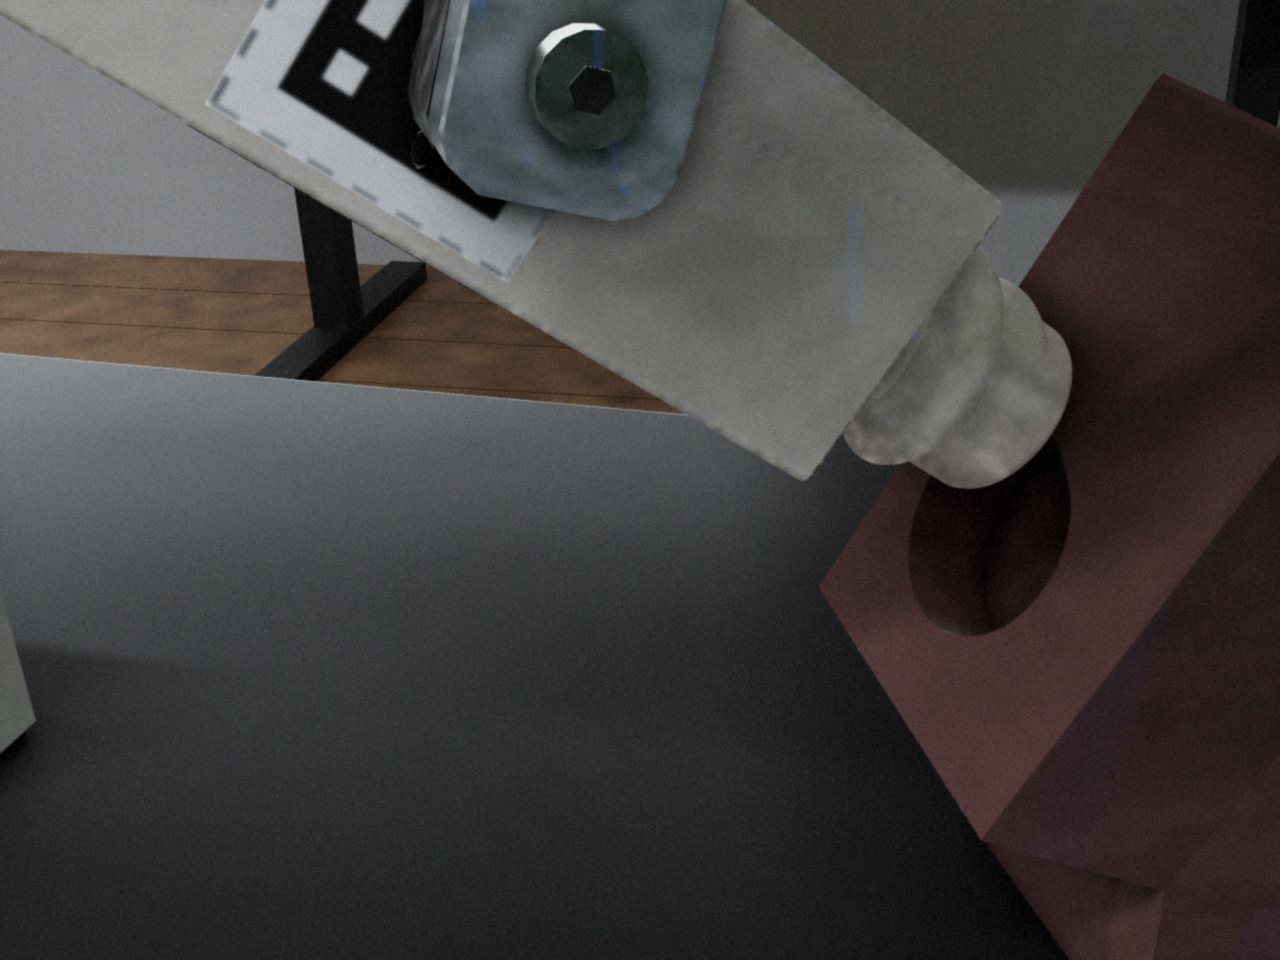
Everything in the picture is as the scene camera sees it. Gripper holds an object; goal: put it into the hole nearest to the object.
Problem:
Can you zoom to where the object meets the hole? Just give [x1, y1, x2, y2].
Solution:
[540, 90, 1280, 830]
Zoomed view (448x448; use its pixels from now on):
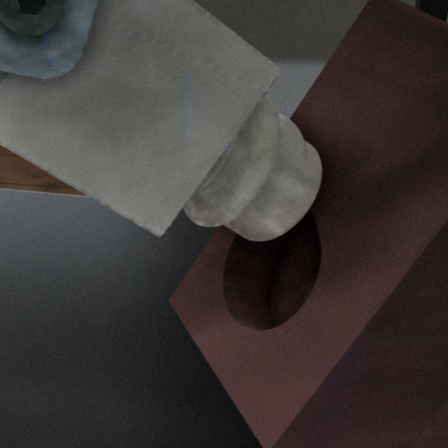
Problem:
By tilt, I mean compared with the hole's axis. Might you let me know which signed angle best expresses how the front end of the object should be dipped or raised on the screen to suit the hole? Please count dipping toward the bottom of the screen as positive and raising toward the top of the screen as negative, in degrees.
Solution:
-7°
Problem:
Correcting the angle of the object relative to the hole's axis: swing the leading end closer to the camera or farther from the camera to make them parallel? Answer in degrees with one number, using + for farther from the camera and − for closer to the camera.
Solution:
-1
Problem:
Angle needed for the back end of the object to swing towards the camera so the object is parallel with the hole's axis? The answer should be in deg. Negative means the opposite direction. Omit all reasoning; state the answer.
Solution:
-1
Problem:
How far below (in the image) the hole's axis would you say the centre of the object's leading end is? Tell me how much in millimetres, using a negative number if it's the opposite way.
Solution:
-12.0
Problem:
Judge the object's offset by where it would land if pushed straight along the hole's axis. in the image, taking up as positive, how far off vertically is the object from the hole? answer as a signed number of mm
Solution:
+12.0 mm
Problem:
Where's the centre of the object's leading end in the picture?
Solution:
x=277, y=191
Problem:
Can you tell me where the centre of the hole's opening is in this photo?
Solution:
x=271, y=261
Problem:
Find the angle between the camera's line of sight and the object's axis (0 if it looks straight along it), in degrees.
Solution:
51
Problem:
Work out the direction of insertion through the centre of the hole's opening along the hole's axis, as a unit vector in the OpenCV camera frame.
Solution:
[0.84, 0.31, 0.45]
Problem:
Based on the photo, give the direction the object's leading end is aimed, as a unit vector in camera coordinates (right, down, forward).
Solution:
[0.77, 0.42, 0.48]
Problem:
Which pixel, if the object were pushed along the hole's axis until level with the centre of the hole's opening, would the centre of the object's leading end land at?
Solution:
x=292, y=199
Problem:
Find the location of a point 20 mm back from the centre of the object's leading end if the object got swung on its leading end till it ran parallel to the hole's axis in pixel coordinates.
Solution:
x=192, y=152
